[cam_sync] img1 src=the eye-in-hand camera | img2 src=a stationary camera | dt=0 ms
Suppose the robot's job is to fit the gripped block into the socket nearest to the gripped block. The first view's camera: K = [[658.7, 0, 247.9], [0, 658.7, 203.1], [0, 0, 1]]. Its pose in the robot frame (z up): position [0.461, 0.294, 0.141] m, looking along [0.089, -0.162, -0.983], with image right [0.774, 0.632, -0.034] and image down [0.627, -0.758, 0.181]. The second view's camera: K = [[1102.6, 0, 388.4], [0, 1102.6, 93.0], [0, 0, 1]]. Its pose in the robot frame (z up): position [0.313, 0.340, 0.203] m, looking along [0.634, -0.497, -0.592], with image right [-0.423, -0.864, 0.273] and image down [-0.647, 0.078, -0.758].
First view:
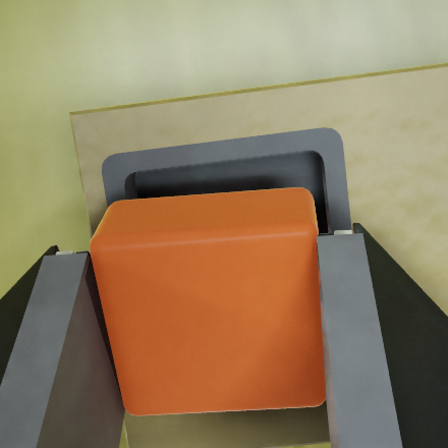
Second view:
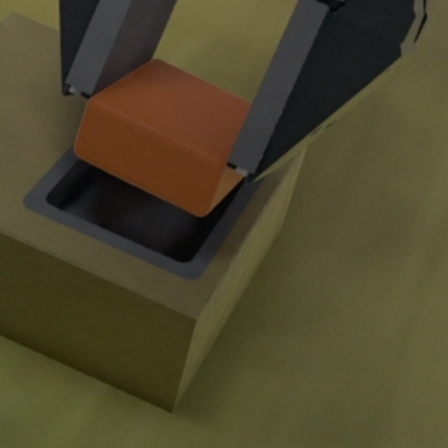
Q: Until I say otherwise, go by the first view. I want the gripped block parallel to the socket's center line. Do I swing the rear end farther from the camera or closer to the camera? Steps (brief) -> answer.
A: If it were straight, the gripped block would be seen about 17° from end-on
It's seen about 31° from end-on
Its rear end leans 31 - 17 = 14° farther from the camera, so its leading end points closer to the camera
Answer: Closer
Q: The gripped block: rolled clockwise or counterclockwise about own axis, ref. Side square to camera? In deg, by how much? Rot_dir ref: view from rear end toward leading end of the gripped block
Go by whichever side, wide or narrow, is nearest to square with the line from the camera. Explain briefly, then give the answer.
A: Across its leading end, its midline runs from (125, 284) to (316, 271)
Square to the camera, that would run from (124, 265) to (315, 290)
So it's rolled about 13° counterclockwise
Answer: Counterclockwise, 13 degrees
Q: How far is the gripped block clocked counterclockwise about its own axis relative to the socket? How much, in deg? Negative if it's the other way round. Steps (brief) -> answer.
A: Across its leading end, its midline runs from (125, 284) to (316, 271)
Matched to the socket, that would run from (126, 287) to (316, 268)
So it's rolled about 2° clockwise
Answer: -2
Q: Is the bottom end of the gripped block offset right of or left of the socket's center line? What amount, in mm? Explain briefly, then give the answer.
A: Leading end at (220, 278), socket at (234, 258)
Gap along the axis ≈ 7.4 mm
Pushed straight in, it lands at (223, 265)
Its miss has a component of 9.1 px left
Scale that way ≈ 5.85 px/mm
Offset = 9.1 / 5.85 = 1.6 mm
Answer: Left, 1.6 mm
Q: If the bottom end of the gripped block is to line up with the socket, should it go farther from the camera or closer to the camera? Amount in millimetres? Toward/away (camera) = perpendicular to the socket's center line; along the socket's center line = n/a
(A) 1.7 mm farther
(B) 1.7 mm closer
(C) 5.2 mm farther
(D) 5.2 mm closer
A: B
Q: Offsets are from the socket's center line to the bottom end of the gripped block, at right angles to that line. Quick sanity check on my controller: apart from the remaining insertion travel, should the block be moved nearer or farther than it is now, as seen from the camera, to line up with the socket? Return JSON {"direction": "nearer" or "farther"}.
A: {"direction": "nearer"}
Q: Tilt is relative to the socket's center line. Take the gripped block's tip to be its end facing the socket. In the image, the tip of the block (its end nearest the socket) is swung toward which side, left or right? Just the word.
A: left
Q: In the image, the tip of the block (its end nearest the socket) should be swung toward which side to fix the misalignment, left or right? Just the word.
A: right
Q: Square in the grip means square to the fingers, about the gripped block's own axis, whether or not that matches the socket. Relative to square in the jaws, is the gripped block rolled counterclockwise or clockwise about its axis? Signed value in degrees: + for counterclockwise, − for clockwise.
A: 0
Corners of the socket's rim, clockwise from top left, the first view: (122, 173), (322, 148), (343, 340), (152, 360)
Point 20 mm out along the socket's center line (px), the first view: (226, 295)
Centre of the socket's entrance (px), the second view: (151, 185)
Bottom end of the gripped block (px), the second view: (167, 161)
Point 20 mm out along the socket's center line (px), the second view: (165, 116)
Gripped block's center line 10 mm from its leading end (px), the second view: (181, 122)
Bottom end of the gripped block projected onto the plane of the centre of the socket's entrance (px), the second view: (162, 186)
